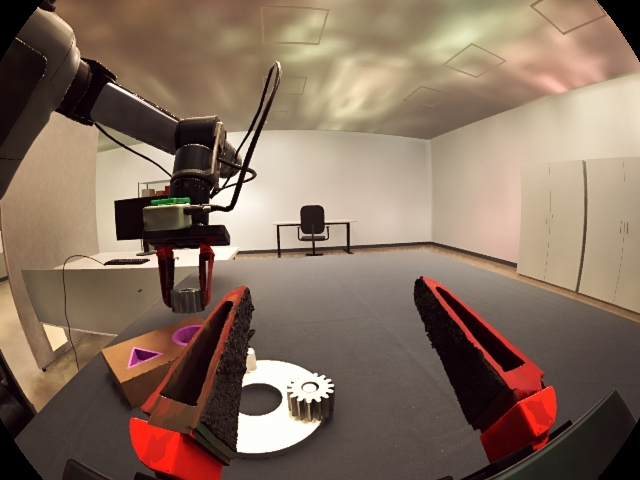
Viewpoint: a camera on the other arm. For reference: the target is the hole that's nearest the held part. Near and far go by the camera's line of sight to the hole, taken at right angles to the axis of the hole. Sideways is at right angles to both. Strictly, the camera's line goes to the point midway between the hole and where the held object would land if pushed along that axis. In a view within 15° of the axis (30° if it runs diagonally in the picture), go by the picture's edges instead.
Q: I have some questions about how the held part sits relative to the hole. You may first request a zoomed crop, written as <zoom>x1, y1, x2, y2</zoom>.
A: <zoom>150, 270, 250, 370</zoom>
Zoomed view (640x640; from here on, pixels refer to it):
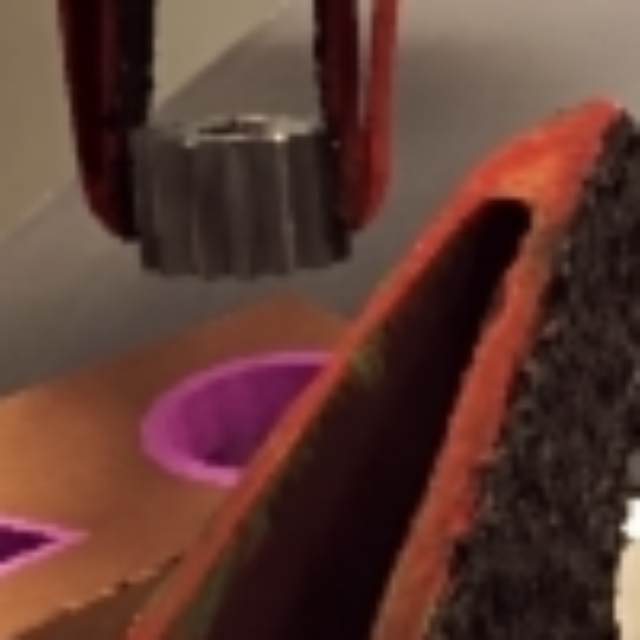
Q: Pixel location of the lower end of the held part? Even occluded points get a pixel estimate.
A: [246, 259]
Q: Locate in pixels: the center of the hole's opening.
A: [275, 412]
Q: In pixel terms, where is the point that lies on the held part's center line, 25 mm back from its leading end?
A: [234, 130]
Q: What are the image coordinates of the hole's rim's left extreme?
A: [165, 430]
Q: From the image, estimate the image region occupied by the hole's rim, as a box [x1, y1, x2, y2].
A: [165, 362, 385, 469]
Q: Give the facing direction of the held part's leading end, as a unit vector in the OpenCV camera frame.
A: [0.04, 1.00, -0.06]
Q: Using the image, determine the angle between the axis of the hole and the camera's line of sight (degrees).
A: 64 degrees
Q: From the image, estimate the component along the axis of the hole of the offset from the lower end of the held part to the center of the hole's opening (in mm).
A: 33.3 mm
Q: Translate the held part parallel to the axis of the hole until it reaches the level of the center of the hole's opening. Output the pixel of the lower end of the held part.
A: [277, 412]
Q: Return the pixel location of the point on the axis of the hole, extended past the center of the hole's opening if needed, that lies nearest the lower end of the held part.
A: [244, 259]
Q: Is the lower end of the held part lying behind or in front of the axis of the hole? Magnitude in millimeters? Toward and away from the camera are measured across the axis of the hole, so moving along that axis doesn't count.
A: Unclear from this view: somewhere between 7.0 mm in front and 5.0 mm behind. I'd look again from closer, or from another side.
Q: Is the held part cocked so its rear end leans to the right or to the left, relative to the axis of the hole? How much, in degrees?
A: right, 5 degrees
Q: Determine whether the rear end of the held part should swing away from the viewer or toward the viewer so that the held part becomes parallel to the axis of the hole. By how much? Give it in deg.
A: toward, 10 degrees
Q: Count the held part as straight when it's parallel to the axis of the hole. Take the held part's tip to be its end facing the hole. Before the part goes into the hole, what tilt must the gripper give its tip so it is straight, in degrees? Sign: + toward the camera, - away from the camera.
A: -10°
